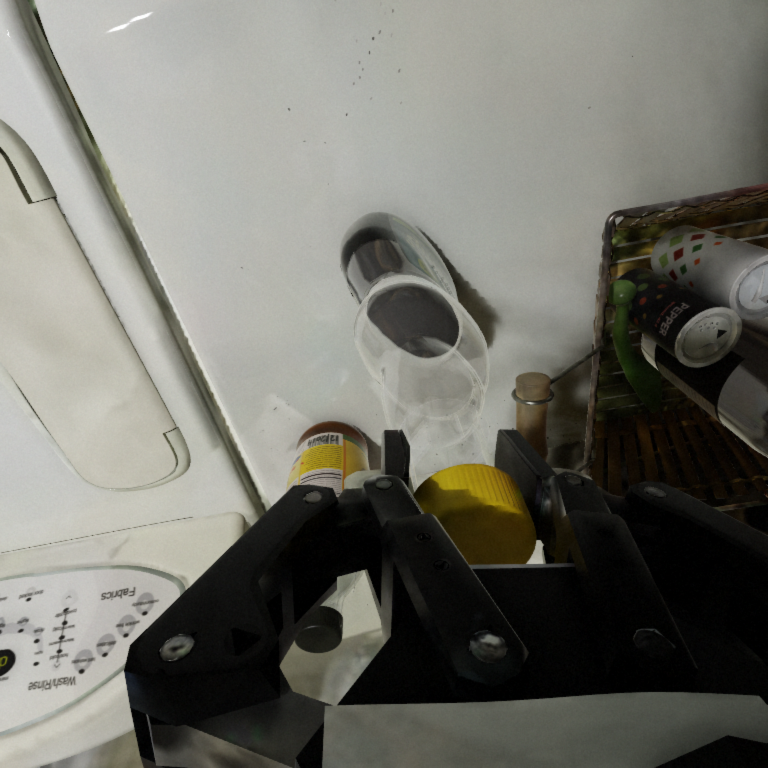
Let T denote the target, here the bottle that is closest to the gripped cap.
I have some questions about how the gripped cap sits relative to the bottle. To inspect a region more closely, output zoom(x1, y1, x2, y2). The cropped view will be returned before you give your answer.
zoom(400, 420, 590, 610)
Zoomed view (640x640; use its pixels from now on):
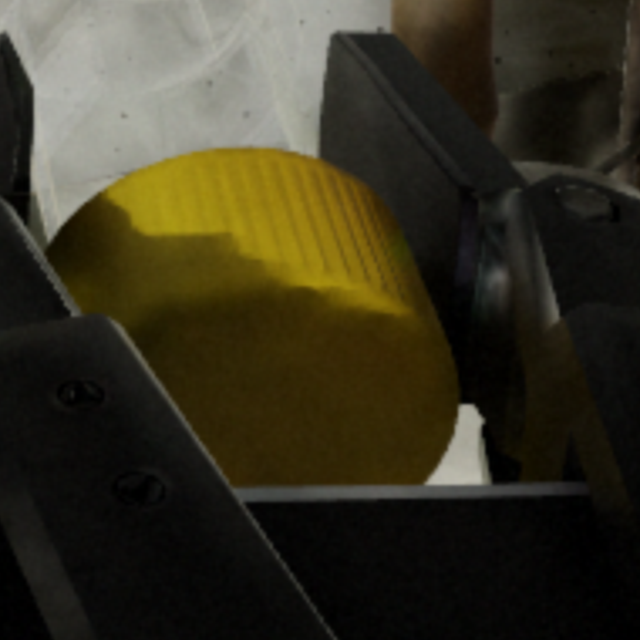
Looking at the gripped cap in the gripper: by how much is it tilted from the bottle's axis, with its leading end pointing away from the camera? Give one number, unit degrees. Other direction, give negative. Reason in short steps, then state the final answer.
Leading end at [218, 293]
10 mm back along its center line: [242, 377]
If it were straight, that would be at [242, 379]
The difference has a component of 1.2 px closer to the camera
At about 7.94 px/mm, that's 1.2 / 7.94 = 0.2 mm
Its tail end leans asin(0.2 / 10) = 1° that way, so its leading end points farther from the camera
Final answer: 1
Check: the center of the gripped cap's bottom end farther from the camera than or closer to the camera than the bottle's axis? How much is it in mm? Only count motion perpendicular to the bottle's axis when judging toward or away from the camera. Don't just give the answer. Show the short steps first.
Leading end at [218, 293], bottle at [177, 178]
Gap along the axis ≈ 11.2 mm
Pushed straight on, it lands at [195, 209]
Its miss has a component of 34.4 px farther from the camera
Scale that way ≈ 7.68 px/mm
Offset = 34.4 / 7.68 = 4.5 mm
Final answer: 4.5 mm farther
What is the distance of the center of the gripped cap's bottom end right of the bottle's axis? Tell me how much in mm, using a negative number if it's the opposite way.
0.8
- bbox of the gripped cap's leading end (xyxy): [30, 145, 407, 425]
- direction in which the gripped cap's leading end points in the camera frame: [-0.05, -0.49, 0.87]
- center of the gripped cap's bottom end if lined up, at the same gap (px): [200, 261]
